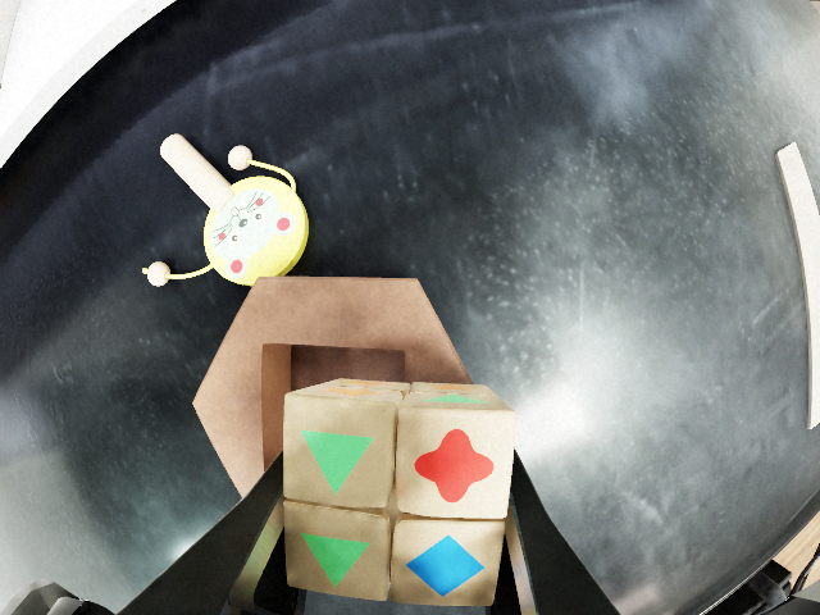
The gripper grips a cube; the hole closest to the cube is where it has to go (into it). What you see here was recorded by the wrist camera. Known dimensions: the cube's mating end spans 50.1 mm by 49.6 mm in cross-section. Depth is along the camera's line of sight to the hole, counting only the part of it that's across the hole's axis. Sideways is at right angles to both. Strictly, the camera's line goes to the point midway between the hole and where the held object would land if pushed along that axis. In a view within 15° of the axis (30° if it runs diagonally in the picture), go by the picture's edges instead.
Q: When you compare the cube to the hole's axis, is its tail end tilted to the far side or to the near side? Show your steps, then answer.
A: If it were straight, the cube would be seen about 19° from end-on
It's seen about 17° from end-on
Its tail end leans 19 - 17 = 2° to the near side, so its leading end points to the far side
Answer: Near side
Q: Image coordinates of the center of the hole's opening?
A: (329, 420)
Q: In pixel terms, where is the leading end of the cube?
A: (408, 453)
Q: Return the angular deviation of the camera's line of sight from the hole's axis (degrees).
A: 21 degrees
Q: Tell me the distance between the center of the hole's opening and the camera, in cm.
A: 14.2 cm
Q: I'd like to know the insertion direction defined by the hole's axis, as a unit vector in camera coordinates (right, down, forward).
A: [0.07, 0.05, 1.00]
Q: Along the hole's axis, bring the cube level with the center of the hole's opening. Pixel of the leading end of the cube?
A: (409, 448)
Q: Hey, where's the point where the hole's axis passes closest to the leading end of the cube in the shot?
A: (324, 424)
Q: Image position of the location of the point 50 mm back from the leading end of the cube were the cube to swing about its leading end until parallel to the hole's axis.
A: (391, 525)
